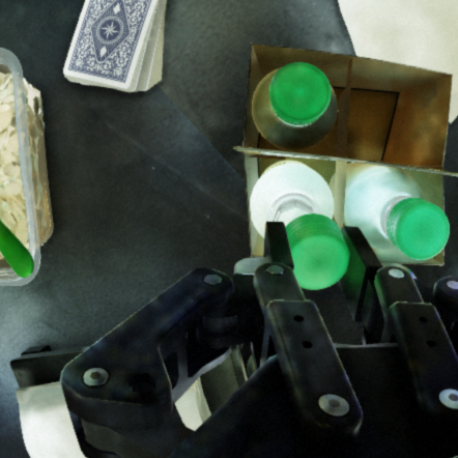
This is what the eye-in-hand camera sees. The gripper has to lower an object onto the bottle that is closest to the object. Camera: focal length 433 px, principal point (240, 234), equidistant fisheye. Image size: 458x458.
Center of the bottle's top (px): (296, 228)
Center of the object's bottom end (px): (310, 240)
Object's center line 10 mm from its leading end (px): (314, 252)
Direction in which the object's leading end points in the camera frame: [-0.01, -0.44, 0.90]
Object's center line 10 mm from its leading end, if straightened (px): (312, 246)
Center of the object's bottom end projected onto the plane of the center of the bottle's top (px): (309, 237)

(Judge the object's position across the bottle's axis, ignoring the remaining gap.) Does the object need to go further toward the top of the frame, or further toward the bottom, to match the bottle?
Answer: Further toward the top

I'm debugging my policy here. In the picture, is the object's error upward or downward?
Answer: Downward

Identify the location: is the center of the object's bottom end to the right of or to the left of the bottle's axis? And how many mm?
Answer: 6 mm right

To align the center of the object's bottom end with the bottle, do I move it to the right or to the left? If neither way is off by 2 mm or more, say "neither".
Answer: Left

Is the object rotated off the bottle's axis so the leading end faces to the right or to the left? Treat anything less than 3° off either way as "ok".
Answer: Left

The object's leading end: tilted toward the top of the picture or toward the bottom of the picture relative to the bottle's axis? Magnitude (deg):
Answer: 15° up

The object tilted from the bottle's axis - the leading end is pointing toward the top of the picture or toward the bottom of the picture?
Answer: Up
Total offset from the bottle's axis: 7 mm
